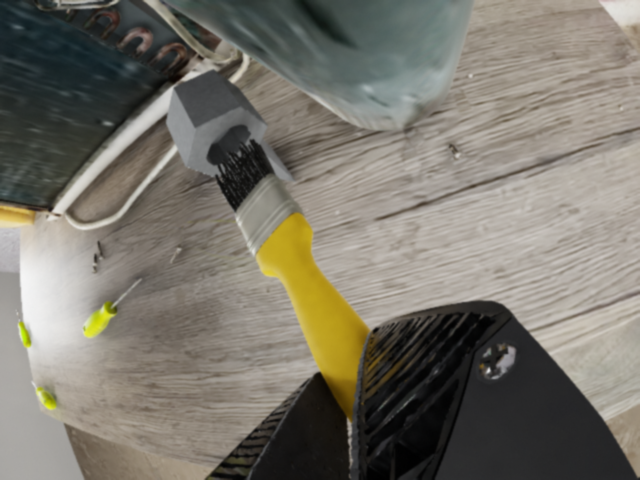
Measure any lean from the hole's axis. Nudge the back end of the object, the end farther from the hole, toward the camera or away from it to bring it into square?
Away from it
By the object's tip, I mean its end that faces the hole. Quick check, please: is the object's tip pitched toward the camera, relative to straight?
No
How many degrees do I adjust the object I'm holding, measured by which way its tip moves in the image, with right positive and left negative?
-2°
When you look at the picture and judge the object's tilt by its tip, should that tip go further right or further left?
The tip should go further left.
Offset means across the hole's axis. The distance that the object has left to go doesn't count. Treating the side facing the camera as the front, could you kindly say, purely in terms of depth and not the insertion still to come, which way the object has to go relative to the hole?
Toward the back
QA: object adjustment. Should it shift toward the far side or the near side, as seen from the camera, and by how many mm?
Far side, 5 mm
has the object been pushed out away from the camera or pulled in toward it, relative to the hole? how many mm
pulled in toward the camera, 5 mm
